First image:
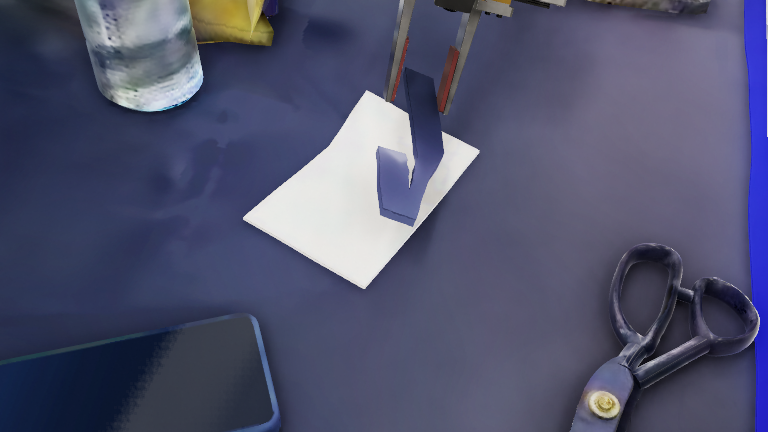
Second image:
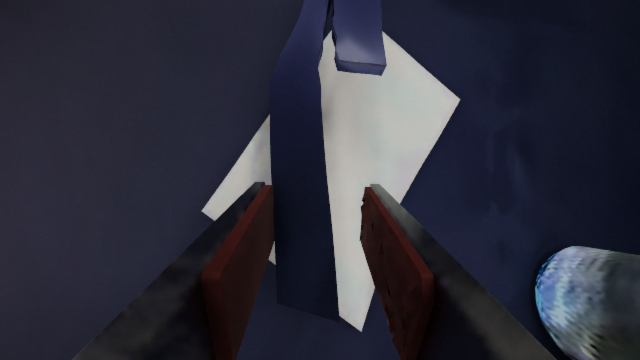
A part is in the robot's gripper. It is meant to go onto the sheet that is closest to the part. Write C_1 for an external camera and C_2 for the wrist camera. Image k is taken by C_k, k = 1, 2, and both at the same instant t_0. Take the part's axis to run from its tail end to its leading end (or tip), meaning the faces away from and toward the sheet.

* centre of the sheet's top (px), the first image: [367, 177]
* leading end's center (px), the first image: [412, 145]
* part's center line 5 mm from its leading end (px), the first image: [414, 139]
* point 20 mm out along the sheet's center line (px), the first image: [367, 155]
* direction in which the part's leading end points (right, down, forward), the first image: [-0.27, 0.67, 0.70]
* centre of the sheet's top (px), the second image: [354, 153]
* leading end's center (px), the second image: [321, 111]
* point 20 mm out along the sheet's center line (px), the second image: [368, 145]
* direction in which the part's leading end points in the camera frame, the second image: [0.00, 0.11, 0.99]
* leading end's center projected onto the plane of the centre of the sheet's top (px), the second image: [306, 138]
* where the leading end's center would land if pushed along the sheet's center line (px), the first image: [408, 186]
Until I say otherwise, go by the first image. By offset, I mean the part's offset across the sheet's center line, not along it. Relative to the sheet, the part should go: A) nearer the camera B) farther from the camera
B
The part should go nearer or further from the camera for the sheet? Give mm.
Further, 6 mm.
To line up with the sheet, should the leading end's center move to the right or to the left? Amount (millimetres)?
29 mm left
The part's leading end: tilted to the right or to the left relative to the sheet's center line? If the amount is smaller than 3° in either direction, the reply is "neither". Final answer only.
left
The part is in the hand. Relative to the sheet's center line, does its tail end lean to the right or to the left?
right
